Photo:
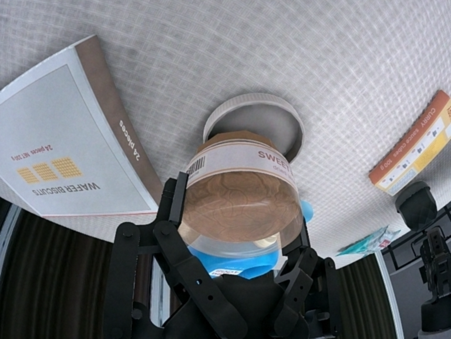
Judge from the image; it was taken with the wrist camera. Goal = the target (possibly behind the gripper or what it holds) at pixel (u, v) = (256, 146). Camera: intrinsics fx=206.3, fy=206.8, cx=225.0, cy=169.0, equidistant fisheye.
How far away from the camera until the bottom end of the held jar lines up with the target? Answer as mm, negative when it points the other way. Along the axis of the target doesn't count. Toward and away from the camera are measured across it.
-15.8
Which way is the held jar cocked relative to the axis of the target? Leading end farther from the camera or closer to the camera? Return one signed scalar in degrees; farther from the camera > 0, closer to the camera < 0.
4
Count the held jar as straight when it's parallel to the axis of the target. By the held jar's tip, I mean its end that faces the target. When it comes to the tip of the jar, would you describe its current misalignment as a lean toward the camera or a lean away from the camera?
Away
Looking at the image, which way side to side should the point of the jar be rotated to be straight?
Left
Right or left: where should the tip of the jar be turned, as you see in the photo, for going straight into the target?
left
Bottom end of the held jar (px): [237, 168]
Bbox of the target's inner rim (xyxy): [207, 103, 302, 178]
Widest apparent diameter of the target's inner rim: 97 px
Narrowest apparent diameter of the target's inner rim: 73 px
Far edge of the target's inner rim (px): [259, 177]
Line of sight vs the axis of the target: 43°
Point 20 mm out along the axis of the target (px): [260, 164]
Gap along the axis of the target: 5.6 mm
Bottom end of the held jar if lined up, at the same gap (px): [257, 151]
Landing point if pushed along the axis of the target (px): [237, 164]
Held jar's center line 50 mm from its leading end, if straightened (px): [244, 222]
